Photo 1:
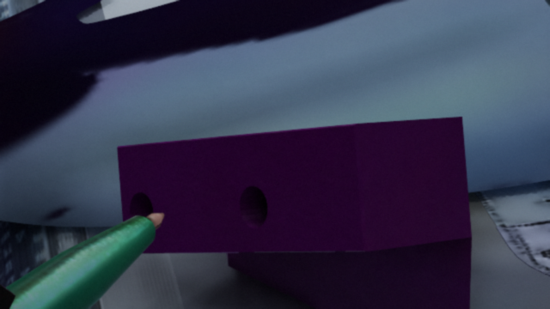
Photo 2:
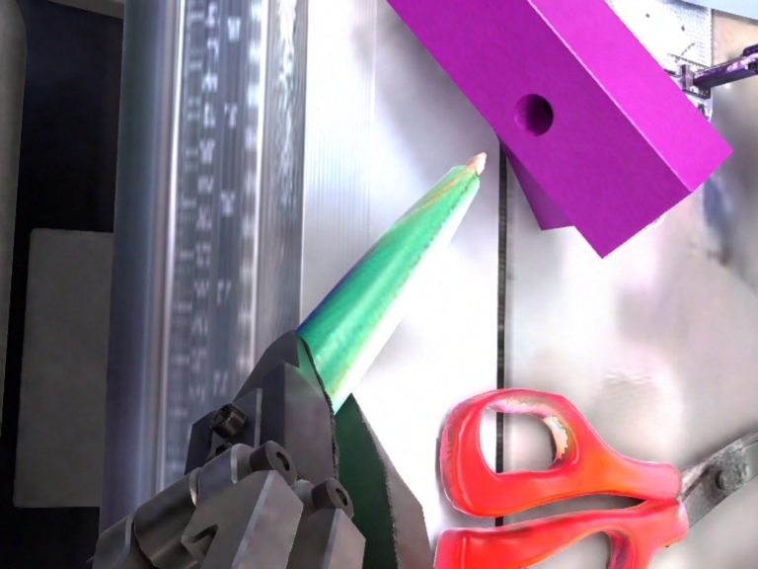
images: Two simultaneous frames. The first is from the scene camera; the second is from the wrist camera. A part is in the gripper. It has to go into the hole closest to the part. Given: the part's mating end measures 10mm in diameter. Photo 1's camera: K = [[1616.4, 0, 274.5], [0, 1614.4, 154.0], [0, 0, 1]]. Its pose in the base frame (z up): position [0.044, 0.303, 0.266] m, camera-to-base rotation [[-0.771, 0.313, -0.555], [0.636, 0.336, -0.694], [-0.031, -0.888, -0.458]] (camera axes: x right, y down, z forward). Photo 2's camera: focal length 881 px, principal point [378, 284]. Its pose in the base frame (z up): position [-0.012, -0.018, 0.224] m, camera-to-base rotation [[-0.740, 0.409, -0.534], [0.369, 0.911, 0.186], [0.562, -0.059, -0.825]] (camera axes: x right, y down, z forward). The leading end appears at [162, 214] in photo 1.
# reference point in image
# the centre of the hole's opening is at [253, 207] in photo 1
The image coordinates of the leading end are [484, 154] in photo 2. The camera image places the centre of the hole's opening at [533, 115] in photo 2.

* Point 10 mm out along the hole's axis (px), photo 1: [225, 210]
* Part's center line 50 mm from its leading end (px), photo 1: [43, 303]
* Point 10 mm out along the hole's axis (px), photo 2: [517, 124]
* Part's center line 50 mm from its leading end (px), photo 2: [370, 300]
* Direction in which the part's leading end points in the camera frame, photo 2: [0.55, -0.70, 0.46]
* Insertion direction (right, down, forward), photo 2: [0.56, -0.38, 0.74]
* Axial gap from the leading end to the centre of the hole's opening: 32.9 mm
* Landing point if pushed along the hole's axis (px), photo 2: [541, 121]
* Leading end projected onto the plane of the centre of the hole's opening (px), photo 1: [260, 204]
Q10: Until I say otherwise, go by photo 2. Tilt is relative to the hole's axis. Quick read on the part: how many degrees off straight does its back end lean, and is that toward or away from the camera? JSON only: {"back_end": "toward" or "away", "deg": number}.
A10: {"back_end": "away", "deg": 17}
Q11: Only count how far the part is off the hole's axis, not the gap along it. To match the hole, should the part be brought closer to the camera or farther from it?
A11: Farther
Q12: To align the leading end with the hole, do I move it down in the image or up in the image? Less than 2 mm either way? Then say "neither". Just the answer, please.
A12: Up
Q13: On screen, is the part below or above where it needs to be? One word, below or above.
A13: below
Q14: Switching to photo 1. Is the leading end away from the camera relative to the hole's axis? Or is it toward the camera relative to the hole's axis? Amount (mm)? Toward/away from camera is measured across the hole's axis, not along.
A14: Toward, 2.8 mm
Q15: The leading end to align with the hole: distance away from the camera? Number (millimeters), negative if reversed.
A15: 2.8
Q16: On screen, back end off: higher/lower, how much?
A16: Lower, 21°
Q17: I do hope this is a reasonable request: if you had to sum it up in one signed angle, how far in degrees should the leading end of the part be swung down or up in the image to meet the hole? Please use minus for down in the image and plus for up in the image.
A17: -21°
